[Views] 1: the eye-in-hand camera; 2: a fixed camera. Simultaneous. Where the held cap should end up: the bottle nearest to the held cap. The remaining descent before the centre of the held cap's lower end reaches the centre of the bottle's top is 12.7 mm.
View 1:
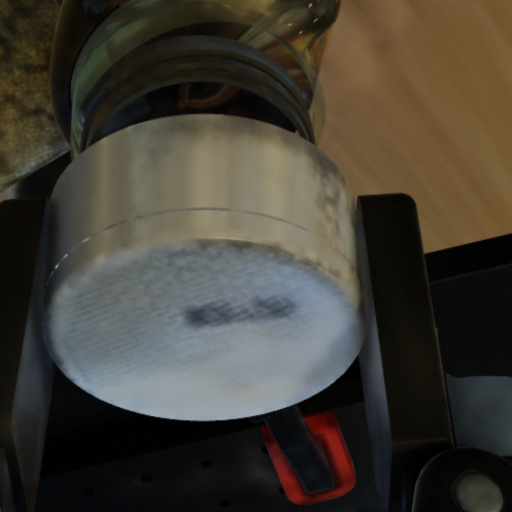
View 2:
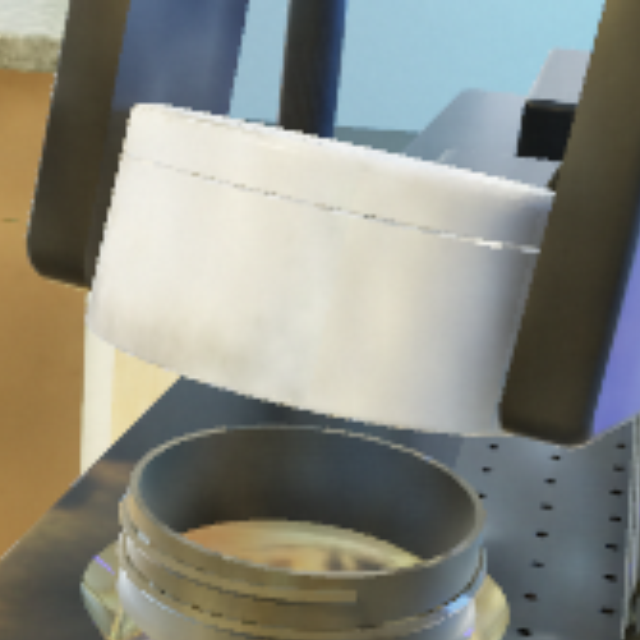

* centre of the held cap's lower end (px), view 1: [201, 220]
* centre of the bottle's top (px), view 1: [198, 174]
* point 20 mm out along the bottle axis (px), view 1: [204, 265]
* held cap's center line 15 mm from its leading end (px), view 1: [203, 313]
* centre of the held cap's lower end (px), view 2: [313, 368]
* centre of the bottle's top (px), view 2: [307, 492]
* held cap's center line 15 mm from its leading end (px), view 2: [352, 198]
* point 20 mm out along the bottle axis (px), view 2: [330, 284]
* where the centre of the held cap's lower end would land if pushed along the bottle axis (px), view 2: [299, 498]
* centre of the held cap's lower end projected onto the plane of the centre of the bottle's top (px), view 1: [198, 165]

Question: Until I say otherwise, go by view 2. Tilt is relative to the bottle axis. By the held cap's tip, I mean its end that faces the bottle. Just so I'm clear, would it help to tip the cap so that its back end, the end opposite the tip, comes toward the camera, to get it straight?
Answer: Yes

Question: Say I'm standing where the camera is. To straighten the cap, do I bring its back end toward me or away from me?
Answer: Toward

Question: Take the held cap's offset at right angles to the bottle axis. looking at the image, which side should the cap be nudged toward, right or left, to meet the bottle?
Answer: right

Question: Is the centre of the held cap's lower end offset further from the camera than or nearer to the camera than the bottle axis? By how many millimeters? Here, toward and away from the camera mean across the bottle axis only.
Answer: nearer, 1.5 mm

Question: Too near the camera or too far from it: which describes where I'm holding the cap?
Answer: Too near the camera.

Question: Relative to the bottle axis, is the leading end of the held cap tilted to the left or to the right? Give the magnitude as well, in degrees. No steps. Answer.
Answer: left, 7°

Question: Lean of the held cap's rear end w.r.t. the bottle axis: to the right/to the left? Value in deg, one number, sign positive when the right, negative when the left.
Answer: 7

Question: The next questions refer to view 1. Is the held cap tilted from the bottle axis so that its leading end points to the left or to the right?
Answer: right

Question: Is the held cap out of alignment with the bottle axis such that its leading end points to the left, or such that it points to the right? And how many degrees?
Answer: right, 2°

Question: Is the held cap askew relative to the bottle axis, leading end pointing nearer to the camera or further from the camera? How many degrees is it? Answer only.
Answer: nearer, 12°

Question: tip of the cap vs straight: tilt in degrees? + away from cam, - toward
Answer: -12°

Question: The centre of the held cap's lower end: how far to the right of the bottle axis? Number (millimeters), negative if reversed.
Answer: 0.0
